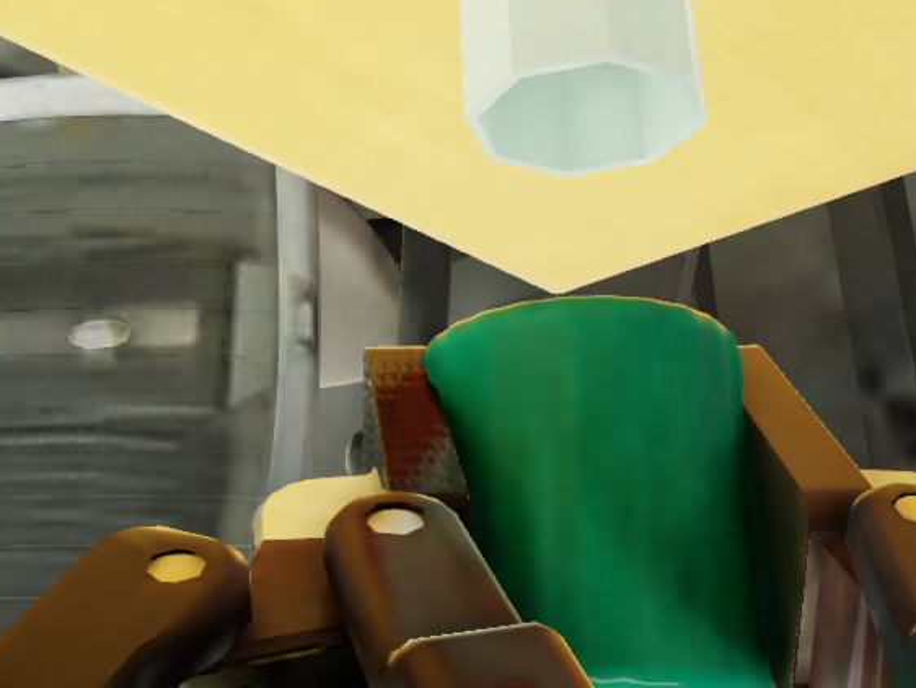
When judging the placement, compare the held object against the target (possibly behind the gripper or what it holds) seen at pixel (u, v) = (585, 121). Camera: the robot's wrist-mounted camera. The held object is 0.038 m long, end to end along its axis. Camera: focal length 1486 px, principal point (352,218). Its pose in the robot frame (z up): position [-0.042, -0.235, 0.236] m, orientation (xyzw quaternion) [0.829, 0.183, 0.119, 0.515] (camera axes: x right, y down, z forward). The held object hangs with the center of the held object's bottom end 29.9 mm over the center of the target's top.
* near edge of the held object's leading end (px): (569,290)
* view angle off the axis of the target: 61°
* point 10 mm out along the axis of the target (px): (592,195)
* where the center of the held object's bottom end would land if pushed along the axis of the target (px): (557,114)
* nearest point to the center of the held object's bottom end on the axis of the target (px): (607,355)
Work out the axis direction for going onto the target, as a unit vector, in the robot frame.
[0.00, 0.00, -1.00]
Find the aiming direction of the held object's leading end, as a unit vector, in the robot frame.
[0.00, 0.02, -1.00]
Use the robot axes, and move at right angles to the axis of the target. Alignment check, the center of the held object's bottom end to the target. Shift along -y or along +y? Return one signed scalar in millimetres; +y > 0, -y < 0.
0
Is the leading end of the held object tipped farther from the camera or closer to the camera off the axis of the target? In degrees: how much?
1° closer
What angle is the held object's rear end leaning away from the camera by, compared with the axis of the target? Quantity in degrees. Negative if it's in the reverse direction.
1
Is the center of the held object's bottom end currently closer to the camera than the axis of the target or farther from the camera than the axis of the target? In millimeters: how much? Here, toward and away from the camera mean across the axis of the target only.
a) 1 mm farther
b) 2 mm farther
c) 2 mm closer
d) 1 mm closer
c
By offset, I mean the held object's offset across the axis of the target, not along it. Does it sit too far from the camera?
No.
